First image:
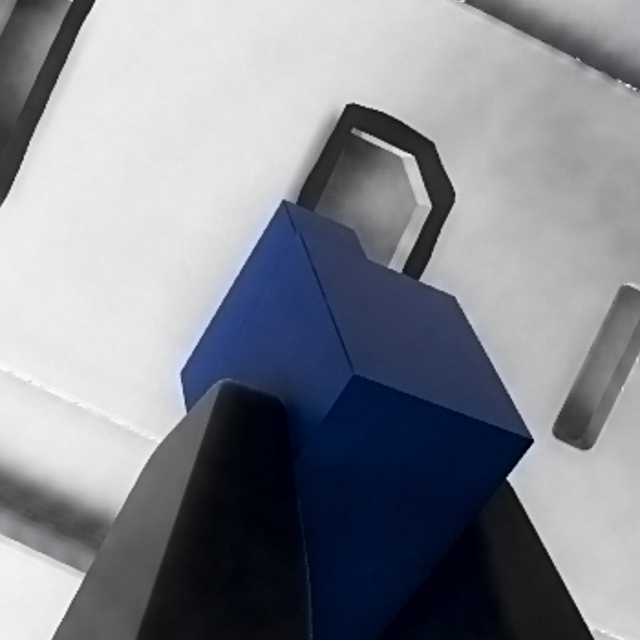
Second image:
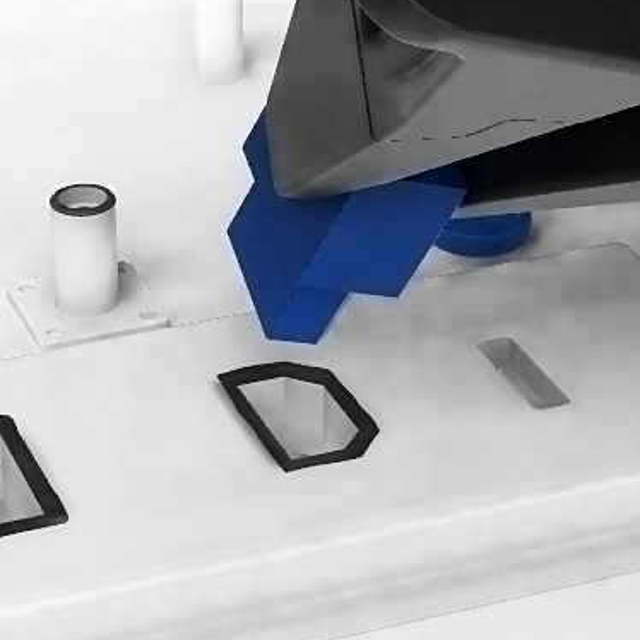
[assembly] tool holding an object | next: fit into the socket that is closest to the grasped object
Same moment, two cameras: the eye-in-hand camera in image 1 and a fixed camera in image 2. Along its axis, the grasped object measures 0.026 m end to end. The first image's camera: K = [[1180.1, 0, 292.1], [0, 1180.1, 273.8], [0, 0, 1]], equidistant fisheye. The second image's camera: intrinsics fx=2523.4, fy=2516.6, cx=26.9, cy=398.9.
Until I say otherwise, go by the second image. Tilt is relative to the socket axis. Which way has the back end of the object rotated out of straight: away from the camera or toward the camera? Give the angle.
Toward the camera, 11.3°
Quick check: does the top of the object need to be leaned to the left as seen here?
Yes.
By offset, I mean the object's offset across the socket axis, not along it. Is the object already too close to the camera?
Yes
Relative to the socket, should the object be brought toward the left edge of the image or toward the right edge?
It should be brought toward the right edge.
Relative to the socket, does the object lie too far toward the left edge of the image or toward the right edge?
It lies too far toward the left edge.
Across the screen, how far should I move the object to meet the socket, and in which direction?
2.7 mm to the right
